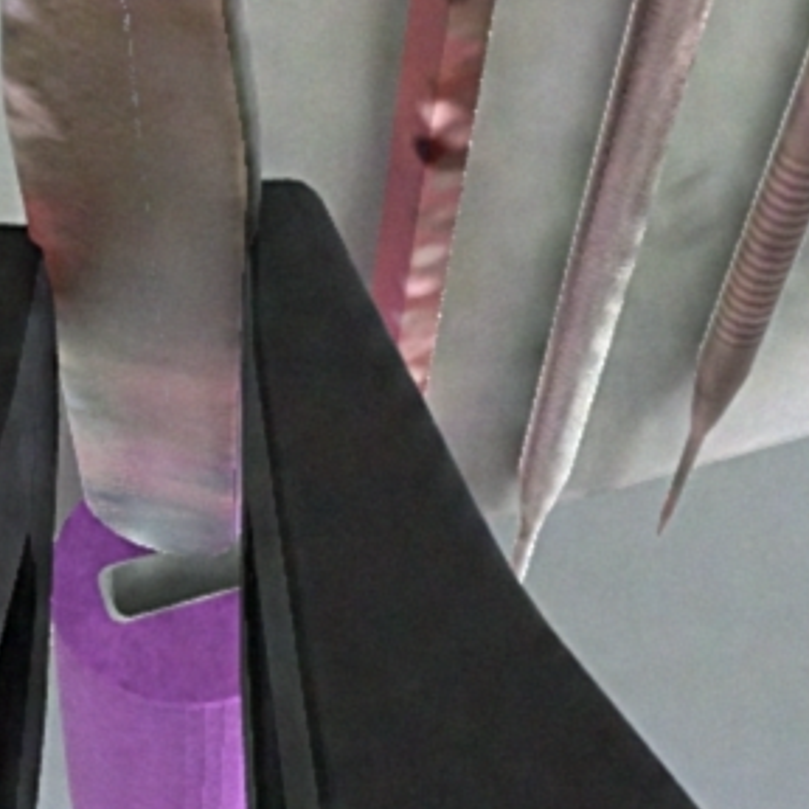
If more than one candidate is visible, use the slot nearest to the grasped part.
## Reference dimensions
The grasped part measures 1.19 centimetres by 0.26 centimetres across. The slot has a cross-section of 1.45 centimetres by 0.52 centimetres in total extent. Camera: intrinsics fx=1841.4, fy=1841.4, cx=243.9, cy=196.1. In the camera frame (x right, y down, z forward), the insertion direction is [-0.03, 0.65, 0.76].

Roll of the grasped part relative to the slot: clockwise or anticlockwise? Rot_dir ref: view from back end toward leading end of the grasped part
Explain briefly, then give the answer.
Across its leading end, its midline runs from (128, 527) to (202, 548)
Matched to the slot, that would run from (127, 549) to (201, 526)
So it's rolled about 34° clockwise
So: clockwise

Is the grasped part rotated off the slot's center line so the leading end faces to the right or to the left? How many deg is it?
right, 1 degree

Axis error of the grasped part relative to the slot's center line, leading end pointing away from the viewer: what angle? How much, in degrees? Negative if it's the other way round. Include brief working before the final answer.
If it were straight, the grasped part would be seen about 30° from end-on
It's seen about 12° from end-on
Its back end leans 30 - 12 = 18° toward the viewer, so its leading end points away from the viewer
So: +18

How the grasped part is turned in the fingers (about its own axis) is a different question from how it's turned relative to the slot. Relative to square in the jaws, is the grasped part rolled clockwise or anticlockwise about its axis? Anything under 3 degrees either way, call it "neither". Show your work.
Across its leading end, its midline runs from (128, 527) to (202, 548)
Square in the fingers, that would run from (126, 537) to (203, 538)
So it's rolled about 15° clockwise
So: clockwise

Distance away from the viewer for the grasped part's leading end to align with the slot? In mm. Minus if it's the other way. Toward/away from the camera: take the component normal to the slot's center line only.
+4.1

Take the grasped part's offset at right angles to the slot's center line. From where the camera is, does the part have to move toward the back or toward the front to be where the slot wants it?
back
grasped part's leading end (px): (165, 538)
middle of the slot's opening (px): (189, 572)
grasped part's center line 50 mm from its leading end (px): (151, 348)
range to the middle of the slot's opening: 16.5 cm
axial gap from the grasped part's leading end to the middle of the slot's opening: 12.9 mm
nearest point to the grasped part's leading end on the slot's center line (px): (191, 494)
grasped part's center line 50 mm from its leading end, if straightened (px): (162, 113)
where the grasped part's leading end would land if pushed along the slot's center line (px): (165, 615)
